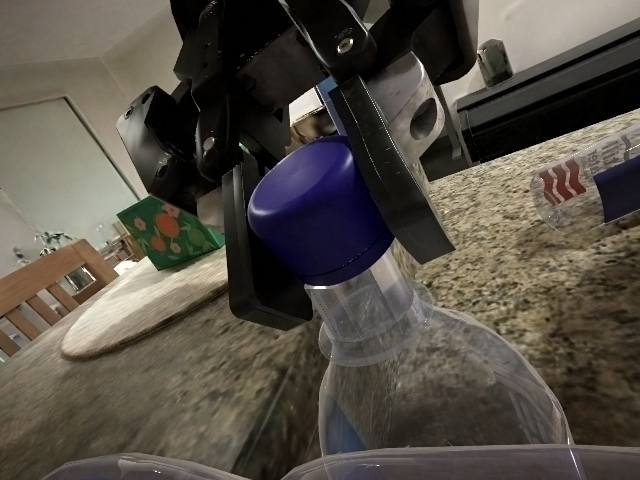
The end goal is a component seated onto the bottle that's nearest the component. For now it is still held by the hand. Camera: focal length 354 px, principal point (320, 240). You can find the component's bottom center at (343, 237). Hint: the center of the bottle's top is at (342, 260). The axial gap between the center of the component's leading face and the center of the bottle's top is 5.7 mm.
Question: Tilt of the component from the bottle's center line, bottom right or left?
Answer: Right

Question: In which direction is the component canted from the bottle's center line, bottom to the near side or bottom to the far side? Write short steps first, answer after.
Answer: If it were straight, the component would be seen about 70° from end-on
It's seen about 55° from end-on
Its back end leans 70 - 55 = 15° to the near side, so its bottom points to the far side
Answer: Far side

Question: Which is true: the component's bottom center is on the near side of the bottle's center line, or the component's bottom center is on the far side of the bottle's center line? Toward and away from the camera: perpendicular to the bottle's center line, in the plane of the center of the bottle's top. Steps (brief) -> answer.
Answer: Bottom at (343, 237), bottle at (342, 260)
Gap along the axis ≈ 5.7 mm
Pushed straight on, it lands at (354, 256)
Its miss has a component of 2.4 px to the near side
Scale that way ≈ 1.63 px/mm
Offset = 2.4 / 1.63 = 1.5 mm
Answer: Near side

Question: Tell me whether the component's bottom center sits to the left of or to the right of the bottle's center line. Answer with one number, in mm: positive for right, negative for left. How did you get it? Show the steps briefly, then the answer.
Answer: Bottom at (343, 237), bottle at (342, 260)
Gap along the axis ≈ 5.7 mm
Pushed straight on, it lands at (354, 256)
Its miss has a component of 12.0 px right
Scale that way ≈ 4.04 px/mm
Offset = 12.0 / 4.04 = 3.0 mm
Answer: 3.0

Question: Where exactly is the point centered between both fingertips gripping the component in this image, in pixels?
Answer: (346, 283)

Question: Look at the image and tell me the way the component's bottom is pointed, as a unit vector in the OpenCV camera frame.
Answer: [0.53, 0.65, 0.54]

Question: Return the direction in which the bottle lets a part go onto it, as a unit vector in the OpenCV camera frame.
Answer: [0.46, 0.83, 0.32]

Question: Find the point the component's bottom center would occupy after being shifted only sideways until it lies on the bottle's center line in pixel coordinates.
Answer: (332, 241)
